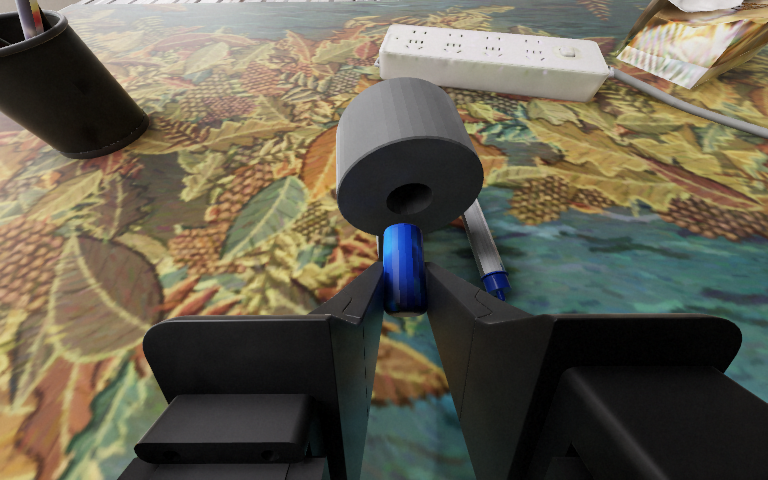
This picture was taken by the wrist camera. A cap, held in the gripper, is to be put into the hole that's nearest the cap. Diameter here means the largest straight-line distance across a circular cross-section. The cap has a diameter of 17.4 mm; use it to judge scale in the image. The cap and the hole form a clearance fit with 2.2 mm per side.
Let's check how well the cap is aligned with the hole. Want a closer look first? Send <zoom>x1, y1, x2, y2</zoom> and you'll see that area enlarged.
<zoom>310, 140, 530, 360</zoom>
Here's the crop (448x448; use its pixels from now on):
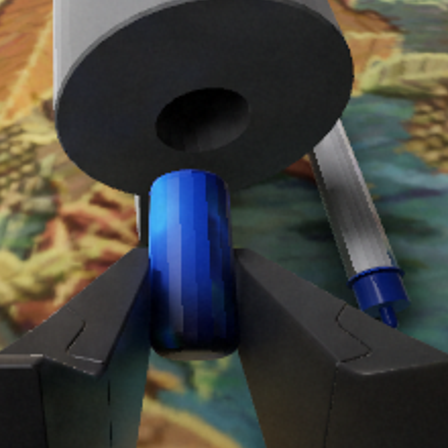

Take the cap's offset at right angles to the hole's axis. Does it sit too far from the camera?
Yes.

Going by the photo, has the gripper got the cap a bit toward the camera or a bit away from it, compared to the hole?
A bit away from the camera, 5.5 mm.

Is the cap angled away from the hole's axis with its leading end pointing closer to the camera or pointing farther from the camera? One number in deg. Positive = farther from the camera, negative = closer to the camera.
-3

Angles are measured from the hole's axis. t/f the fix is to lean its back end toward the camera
true

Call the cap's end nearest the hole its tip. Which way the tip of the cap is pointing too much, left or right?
It points too much to the right.

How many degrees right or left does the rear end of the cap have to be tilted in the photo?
7° right.

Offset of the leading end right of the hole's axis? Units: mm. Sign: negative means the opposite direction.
-5.8

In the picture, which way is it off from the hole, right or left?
left

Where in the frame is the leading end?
(189, 188)

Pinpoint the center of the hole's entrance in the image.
(203, 122)

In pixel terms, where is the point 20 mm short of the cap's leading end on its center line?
(192, 274)

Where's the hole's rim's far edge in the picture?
(207, 150)

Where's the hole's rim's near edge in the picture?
(198, 89)

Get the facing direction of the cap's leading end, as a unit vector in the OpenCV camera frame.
[0.00, -0.90, 0.44]

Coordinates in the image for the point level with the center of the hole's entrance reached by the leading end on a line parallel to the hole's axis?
(181, 142)
